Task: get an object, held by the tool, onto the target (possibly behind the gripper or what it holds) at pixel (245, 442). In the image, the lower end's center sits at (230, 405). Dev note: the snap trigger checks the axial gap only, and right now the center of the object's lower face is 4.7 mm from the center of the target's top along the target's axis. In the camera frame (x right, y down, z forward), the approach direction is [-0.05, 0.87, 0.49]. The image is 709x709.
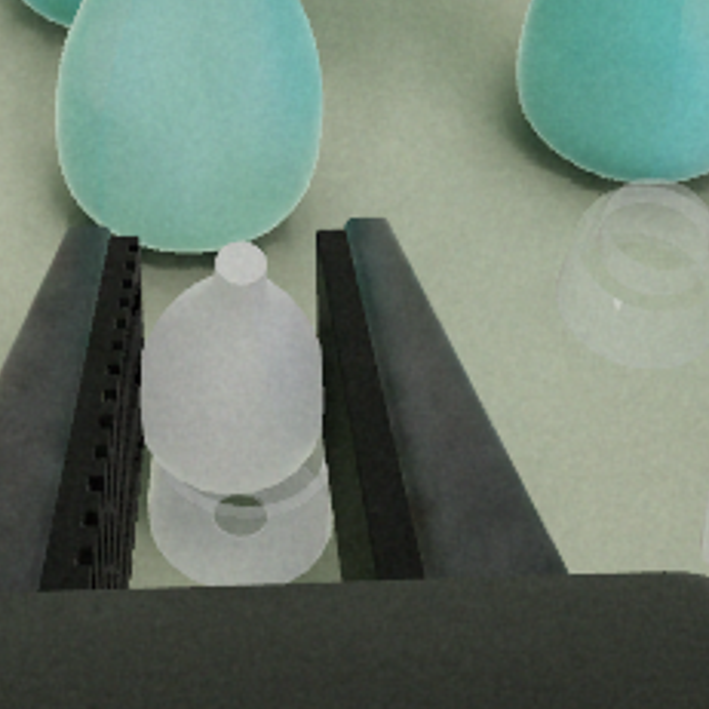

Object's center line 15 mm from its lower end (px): (236, 327)
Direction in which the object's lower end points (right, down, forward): [-0.05, 0.70, 0.71]
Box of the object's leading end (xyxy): [135, 322, 325, 496]
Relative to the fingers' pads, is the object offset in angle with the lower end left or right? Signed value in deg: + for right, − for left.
-3
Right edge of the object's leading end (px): (325, 412)
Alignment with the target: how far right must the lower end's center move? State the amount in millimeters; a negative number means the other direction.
1.8
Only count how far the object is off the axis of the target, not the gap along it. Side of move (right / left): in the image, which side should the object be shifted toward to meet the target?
Right
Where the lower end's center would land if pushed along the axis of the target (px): (228, 438)
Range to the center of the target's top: 15.4 cm
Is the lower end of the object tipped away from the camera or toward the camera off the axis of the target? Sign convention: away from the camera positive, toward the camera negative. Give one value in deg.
16
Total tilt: 16 degrees
